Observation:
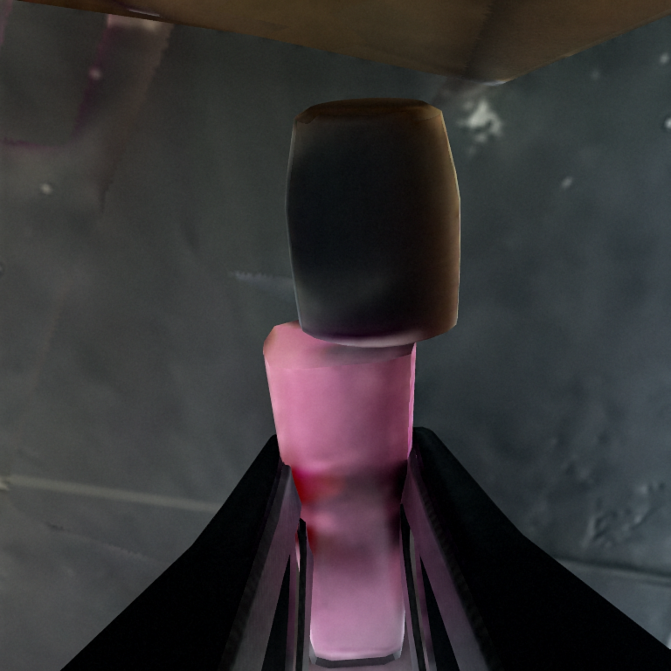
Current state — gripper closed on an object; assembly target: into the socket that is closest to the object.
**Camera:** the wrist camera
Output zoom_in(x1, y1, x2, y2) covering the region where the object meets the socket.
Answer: zoom_in(230, 381, 520, 671)
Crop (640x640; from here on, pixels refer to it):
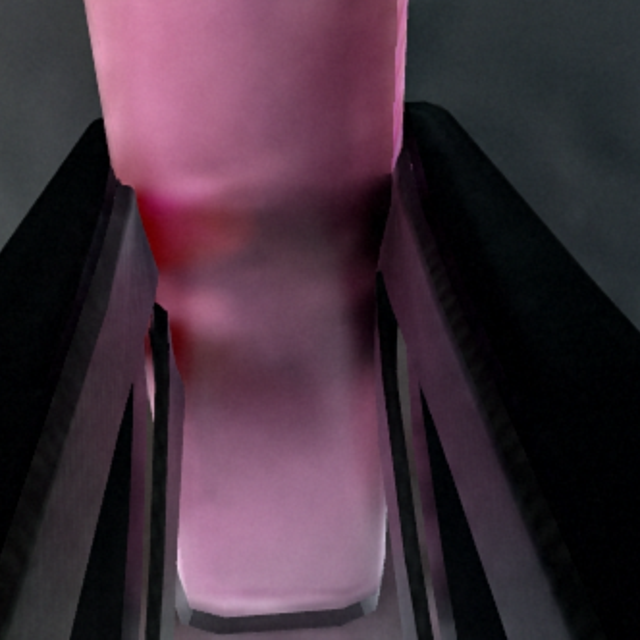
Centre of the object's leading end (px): [281, 558]

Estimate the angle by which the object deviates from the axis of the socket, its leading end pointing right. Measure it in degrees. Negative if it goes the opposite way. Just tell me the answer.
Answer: 1

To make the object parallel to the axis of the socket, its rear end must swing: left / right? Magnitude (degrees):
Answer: Right, 1°
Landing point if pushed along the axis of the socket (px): [281, 562]

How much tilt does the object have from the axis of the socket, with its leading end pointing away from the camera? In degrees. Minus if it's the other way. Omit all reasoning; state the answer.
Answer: -5
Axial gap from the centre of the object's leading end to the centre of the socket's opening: 1 mm
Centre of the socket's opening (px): [275, 562]

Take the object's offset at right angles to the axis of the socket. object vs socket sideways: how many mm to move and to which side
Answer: 1 mm, left

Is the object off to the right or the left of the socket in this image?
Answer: The right
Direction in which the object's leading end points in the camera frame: [0.05, 0.77, 0.63]
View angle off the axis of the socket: 19°
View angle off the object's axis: 24°
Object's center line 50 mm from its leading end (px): [260, 259]
